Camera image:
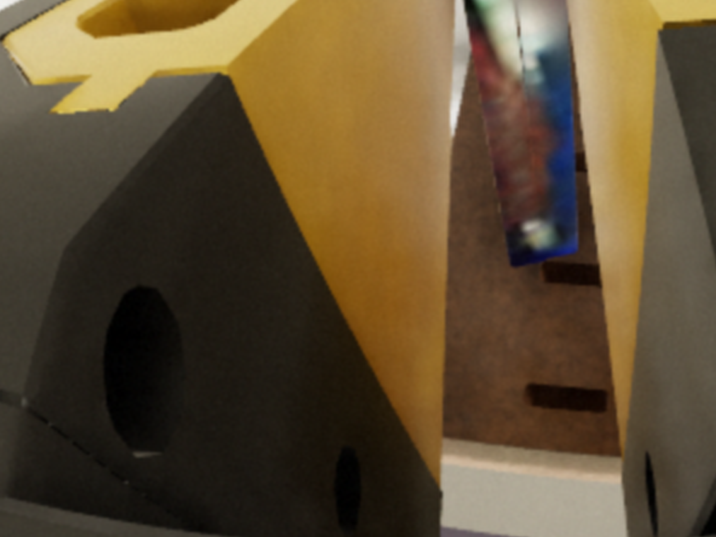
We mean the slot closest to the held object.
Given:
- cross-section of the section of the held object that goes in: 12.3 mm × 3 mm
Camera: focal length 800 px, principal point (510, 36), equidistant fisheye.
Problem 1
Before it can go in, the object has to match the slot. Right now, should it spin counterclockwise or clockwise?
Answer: clockwise

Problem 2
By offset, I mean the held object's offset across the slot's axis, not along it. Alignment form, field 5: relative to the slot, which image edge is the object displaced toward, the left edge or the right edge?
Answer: Left edge

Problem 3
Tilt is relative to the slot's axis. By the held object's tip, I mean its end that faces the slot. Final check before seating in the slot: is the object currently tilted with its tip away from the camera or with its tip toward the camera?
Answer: It is tilted with its tip 19° toward the camera.

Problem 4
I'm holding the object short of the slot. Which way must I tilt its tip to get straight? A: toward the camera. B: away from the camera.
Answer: B

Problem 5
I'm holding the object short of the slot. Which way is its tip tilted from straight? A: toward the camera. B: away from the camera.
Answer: A

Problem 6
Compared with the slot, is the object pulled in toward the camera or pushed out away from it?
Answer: Pushed out

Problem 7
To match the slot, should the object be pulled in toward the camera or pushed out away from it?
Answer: Pulled in

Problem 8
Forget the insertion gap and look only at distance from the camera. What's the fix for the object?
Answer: Move it toward the camera.
